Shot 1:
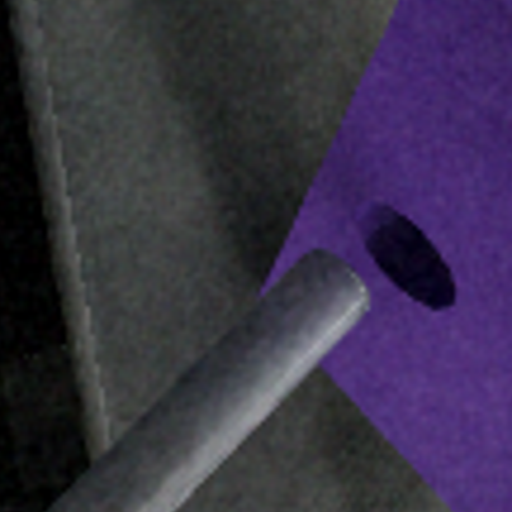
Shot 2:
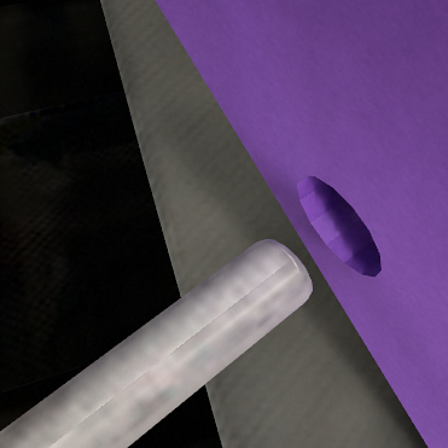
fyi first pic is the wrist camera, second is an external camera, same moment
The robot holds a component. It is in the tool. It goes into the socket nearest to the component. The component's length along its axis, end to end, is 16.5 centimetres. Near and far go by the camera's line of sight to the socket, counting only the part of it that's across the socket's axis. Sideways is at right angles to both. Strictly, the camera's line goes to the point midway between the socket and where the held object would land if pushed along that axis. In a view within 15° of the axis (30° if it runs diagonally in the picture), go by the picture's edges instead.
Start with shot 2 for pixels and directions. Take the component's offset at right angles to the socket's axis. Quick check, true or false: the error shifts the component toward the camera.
False

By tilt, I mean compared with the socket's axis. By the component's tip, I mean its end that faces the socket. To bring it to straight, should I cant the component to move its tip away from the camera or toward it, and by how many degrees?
Tip toward the camera, 5°

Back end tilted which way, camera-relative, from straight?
Toward the camera.
